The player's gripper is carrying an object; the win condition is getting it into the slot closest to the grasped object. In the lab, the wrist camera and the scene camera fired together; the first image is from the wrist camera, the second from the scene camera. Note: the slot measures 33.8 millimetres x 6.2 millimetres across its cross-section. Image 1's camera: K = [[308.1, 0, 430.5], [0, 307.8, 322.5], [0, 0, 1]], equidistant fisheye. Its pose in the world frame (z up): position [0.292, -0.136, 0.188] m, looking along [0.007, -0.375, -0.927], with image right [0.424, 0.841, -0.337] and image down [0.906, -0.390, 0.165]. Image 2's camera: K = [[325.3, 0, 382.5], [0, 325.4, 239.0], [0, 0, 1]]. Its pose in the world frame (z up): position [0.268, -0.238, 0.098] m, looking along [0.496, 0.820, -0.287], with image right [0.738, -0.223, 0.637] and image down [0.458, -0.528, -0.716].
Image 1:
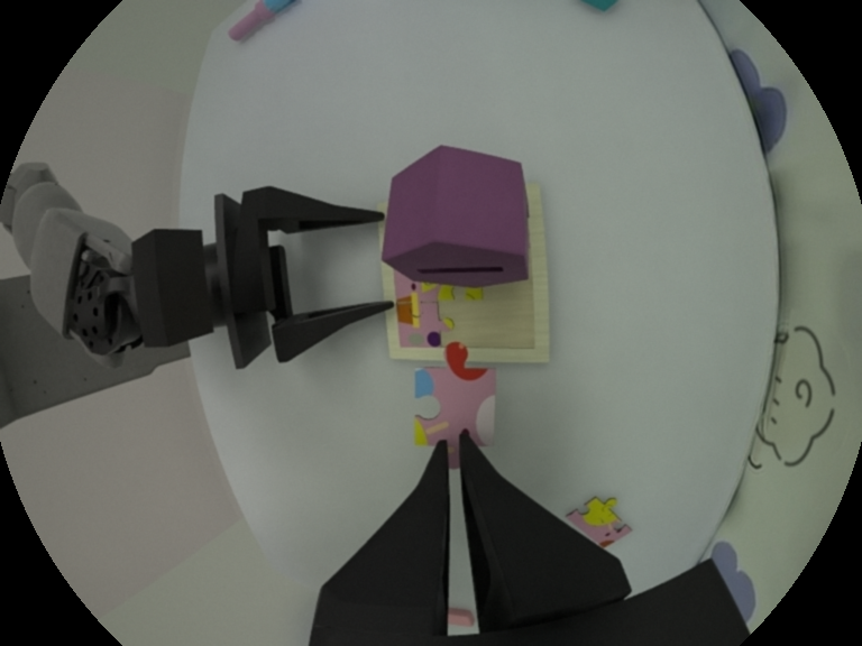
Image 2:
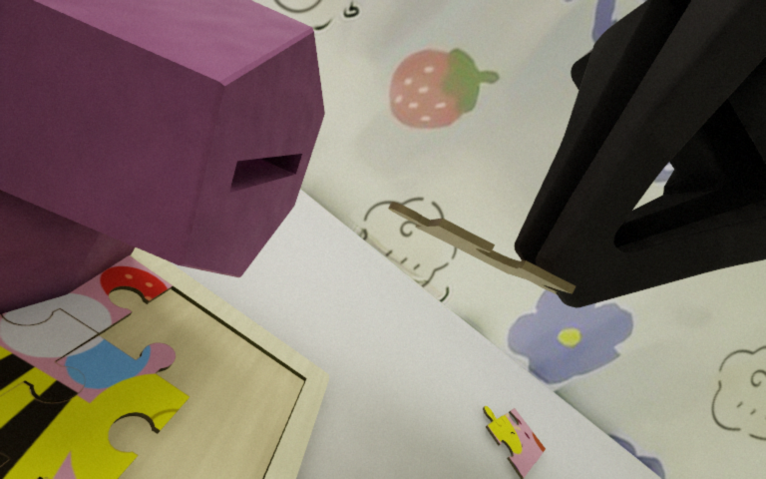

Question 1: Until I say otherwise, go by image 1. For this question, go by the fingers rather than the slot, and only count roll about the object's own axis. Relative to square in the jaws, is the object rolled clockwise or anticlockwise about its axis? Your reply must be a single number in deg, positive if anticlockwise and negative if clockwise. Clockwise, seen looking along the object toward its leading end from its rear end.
1
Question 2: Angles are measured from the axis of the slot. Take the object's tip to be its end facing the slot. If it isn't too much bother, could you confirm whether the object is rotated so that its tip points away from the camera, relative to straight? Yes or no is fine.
No
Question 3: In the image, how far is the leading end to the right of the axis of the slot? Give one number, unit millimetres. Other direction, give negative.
0.0
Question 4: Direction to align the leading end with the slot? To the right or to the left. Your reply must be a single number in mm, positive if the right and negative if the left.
0.0
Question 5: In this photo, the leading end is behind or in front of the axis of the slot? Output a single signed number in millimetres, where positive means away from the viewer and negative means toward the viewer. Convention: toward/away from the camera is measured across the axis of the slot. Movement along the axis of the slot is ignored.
-3.1
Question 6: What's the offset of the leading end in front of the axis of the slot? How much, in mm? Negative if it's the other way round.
3.1
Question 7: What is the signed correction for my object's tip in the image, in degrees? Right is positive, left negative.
4°
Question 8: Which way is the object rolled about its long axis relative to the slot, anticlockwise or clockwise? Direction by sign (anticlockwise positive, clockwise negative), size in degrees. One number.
-18
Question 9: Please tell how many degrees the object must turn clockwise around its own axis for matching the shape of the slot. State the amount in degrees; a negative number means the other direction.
-18
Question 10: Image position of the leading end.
(455, 341)
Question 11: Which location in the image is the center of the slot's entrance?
(459, 270)
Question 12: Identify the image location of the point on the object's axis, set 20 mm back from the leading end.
(455, 396)
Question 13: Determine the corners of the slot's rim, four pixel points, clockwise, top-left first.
(415, 269), (502, 266), (503, 271), (421, 273)
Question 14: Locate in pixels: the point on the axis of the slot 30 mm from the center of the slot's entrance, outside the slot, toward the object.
(455, 348)
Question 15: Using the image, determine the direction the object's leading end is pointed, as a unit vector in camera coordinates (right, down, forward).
[0.00, -1.00, 0.07]
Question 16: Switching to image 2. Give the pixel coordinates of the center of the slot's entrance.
(273, 169)
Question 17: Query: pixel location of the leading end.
(389, 204)
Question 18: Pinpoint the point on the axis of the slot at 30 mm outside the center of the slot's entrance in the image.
(393, 221)
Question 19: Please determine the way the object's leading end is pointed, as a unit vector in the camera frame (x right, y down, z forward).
[-0.89, -0.44, -0.09]
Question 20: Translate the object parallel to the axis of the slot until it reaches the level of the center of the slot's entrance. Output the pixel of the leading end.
(278, 156)
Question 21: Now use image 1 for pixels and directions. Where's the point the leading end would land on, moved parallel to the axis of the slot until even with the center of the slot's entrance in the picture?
(459, 267)
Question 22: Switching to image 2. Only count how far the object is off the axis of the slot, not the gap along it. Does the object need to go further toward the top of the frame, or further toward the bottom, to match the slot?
Further toward the bottom
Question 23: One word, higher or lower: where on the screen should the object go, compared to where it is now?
lower
